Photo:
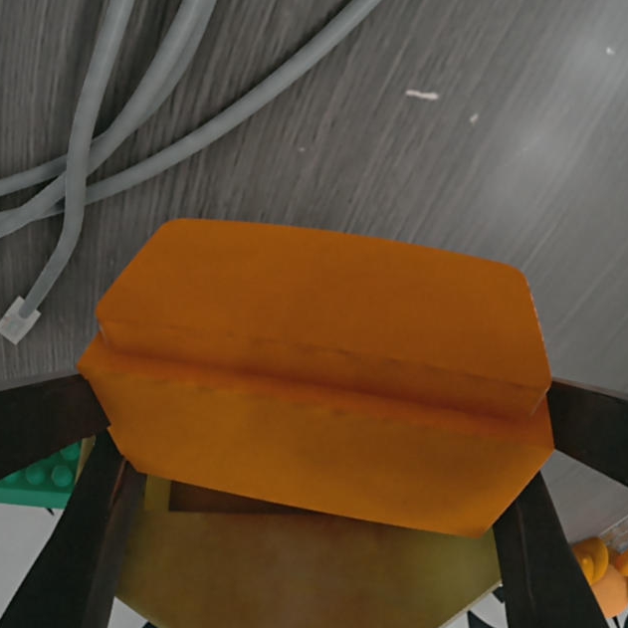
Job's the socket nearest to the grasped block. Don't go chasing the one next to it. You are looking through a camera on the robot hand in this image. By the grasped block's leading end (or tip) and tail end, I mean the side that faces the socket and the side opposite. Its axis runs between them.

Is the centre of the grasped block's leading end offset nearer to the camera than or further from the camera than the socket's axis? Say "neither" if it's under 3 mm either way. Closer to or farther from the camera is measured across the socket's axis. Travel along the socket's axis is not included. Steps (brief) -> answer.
Leading end at (316, 429), socket at (304, 433)
Gap along the axis ≈ 10.8 mm
Pushed straight in, it lands at (312, 451)
Its miss has a component of 16.8 px nearer to the camera
Scale that way ≈ 4.26 px/mm
Offset = 16.8 / 4.26 = 3.9 mm
Final answer: nearer
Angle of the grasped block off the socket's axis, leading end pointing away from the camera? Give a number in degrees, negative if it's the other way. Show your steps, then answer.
Leading end at (316, 429)
30 mm back along its center line: (326, 305)
If it were straight, that would be at (334, 333)
The difference has a component of 28.4 px further from the camera
At about 5.56 px/mm, that's 28.4 / 5.56 = 5.1 mm
Its tail end leans asin(5.1 / 30) = 10° that way, so its leading end points nearer to the camera
Final answer: -10
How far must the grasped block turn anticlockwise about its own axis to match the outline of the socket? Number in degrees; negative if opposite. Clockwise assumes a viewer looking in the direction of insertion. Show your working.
Across its leading end, its midline runs from (161, 401) to (479, 459)
Matched to the socket, that would run from (151, 430) to (475, 428)
So it's rolled about 13° clockwise
Final answer: 13
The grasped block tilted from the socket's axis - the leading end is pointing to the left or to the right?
right
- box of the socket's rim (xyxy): [143, 363, 461, 510]
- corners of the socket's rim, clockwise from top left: (163, 363), (438, 367), (461, 510), (143, 510)
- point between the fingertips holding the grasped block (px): (315, 401)
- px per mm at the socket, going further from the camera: 4.2
